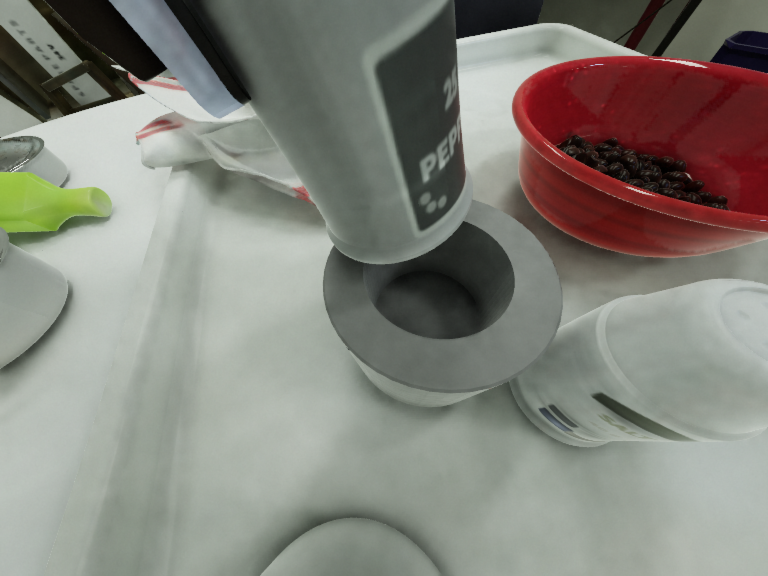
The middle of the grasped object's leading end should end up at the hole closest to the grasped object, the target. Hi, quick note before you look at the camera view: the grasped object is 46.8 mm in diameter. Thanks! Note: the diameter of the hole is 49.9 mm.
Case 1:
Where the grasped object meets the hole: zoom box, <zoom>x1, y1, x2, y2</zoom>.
<zoom>150, 0, 620, 470</zoom>
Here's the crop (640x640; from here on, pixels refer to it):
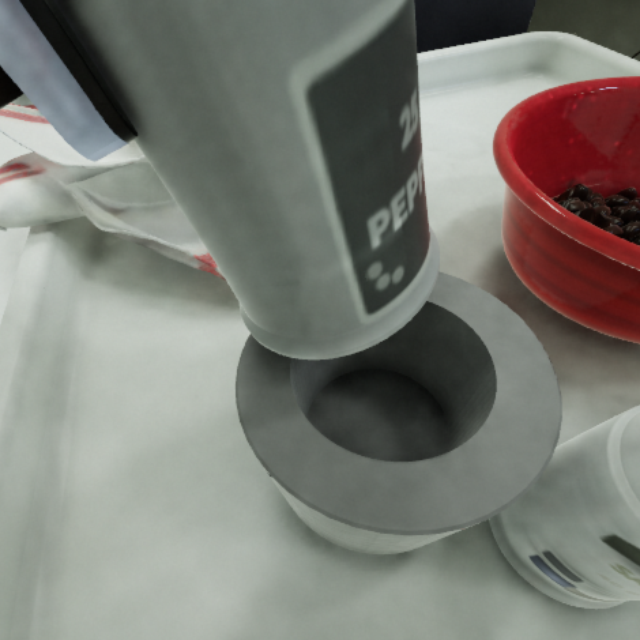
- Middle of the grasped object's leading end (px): (333, 277)
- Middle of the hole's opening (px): (389, 364)
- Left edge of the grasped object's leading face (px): (246, 290)
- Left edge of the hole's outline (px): (291, 357)
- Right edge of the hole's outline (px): (495, 371)
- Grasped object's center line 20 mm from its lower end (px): (304, 194)
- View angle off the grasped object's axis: 49 degrees
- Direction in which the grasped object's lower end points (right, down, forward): [0.30, 0.45, 0.84]
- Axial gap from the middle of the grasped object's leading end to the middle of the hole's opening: 0.015 m

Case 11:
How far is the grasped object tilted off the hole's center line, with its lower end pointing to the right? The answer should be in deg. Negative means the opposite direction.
+13

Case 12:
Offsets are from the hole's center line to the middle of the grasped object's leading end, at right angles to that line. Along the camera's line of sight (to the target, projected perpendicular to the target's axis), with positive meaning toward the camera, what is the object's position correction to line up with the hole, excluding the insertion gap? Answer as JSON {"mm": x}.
{"mm": 13}

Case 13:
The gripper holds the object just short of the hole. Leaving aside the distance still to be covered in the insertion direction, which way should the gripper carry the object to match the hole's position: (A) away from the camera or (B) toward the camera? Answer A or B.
B

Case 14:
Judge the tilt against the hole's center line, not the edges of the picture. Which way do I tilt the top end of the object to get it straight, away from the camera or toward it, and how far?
Away from the camera, 5 degrees

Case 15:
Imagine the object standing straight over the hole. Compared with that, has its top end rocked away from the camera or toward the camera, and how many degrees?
Toward the camera, 5 degrees.
